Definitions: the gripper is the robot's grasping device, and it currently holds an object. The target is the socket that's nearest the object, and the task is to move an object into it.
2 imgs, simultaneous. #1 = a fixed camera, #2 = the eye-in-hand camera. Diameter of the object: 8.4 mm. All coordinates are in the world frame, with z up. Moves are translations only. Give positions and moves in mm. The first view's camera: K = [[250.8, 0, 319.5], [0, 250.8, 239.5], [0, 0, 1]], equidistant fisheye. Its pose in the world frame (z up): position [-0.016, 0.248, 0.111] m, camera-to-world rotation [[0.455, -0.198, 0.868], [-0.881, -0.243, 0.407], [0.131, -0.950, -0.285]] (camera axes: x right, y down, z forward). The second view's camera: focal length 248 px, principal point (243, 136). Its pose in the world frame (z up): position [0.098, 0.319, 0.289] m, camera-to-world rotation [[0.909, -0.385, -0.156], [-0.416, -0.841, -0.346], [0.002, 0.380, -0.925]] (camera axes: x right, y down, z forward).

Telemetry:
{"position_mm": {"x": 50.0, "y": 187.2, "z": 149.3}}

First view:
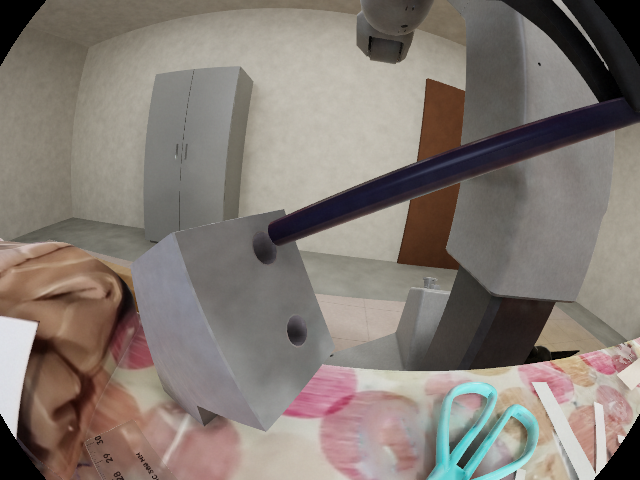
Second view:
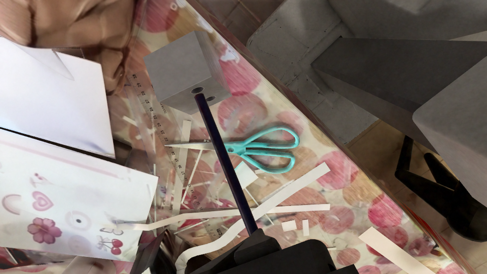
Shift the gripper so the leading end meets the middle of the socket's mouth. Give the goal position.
{"x": 49.6, "y": 190.7, "z": 143.7}
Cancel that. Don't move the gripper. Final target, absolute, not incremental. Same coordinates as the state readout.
{"x": 50.0, "y": 187.2, "z": 149.3}
